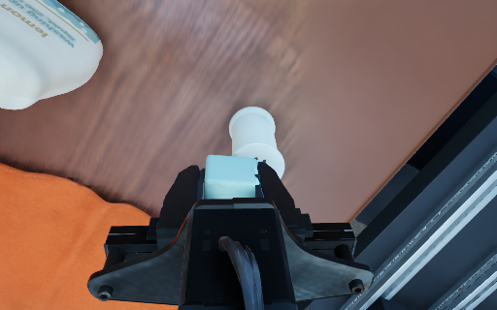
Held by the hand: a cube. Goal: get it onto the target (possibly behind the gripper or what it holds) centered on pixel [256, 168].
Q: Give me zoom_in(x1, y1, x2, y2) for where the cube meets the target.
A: zoom_in(150, 80, 320, 250)
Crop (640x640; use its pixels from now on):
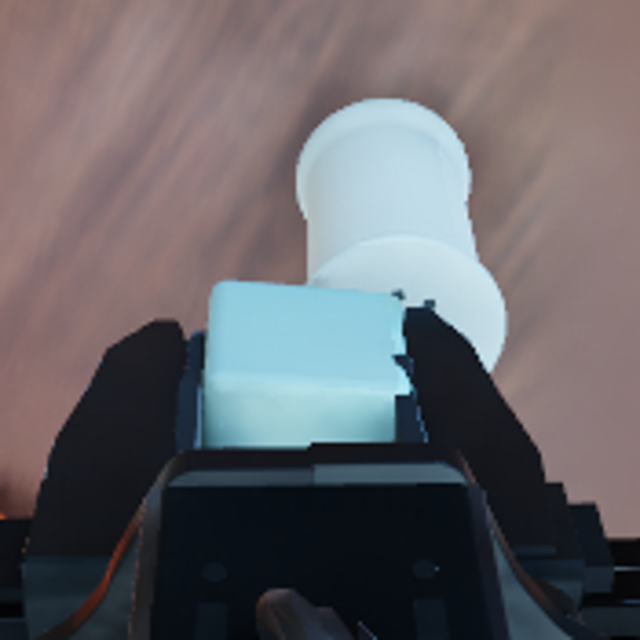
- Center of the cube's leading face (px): (299, 361)
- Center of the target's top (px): (399, 333)
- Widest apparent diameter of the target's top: 215 px
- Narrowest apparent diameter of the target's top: 181 px
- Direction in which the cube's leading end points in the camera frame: [-0.06, -0.49, 0.87]
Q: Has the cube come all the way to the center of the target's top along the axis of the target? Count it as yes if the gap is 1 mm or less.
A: No
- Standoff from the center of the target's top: 6.7 mm
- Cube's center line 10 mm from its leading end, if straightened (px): (299, 404)
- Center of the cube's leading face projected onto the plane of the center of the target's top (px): (299, 335)
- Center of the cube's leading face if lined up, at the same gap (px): (402, 360)
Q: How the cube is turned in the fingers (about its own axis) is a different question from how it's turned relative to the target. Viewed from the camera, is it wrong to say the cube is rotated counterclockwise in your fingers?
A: Yes
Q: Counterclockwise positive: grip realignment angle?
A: +5°
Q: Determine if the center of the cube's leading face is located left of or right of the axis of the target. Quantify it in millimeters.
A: Left, 13.9 mm
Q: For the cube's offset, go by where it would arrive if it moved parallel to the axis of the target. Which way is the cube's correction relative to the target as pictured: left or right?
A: Right
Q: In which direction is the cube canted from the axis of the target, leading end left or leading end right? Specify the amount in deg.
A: Left, 1°
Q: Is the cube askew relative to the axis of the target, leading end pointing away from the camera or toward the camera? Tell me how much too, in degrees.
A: Away, 1°
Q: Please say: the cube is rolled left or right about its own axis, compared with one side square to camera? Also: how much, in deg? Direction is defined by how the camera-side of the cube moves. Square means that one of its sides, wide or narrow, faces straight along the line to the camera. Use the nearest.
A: Right, 7°
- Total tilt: 1°
